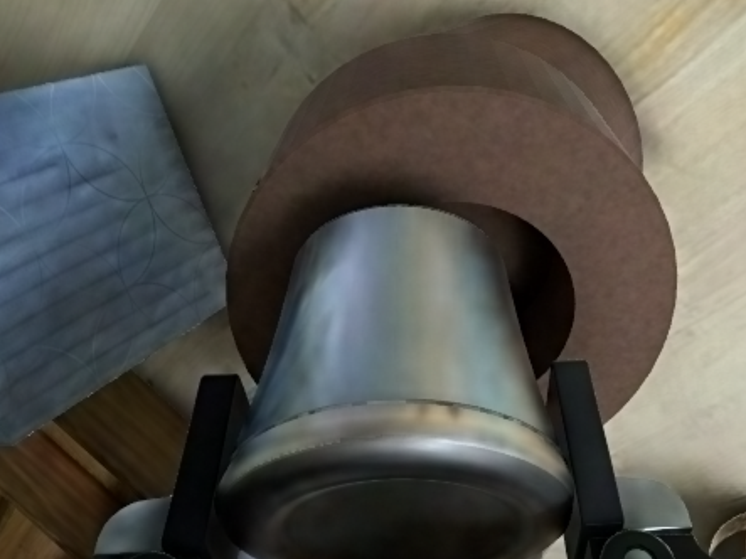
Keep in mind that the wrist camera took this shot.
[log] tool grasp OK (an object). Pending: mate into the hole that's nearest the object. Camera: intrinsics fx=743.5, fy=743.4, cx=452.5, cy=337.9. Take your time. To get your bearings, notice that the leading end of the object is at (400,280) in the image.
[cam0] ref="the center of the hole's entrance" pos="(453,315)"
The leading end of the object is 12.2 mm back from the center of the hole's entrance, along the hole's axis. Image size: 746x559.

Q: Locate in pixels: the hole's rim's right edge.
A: (574,313)
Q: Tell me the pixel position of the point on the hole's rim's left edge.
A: (331,317)
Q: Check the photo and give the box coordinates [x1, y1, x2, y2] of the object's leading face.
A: [292, 203, 506, 342]
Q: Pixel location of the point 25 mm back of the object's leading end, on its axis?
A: (400,370)
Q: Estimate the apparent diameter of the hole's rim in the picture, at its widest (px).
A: 244 px
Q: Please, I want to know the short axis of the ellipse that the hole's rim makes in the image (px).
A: 207 px
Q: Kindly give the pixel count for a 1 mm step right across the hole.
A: 3.9
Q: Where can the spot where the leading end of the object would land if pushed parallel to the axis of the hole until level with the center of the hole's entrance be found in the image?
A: (401,257)
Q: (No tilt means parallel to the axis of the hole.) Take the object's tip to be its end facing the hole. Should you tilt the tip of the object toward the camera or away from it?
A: away
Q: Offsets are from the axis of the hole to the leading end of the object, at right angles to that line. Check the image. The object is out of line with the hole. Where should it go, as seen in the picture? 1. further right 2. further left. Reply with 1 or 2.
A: 1
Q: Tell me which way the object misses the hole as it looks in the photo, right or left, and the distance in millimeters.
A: Left, 12.8 millimeters
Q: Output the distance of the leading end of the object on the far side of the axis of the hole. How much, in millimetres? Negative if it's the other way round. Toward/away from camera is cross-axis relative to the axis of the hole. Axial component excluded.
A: -16.7
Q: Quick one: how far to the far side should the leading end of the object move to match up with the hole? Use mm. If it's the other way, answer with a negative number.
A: 16.7
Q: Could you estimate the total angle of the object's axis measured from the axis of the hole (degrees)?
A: 21 degrees
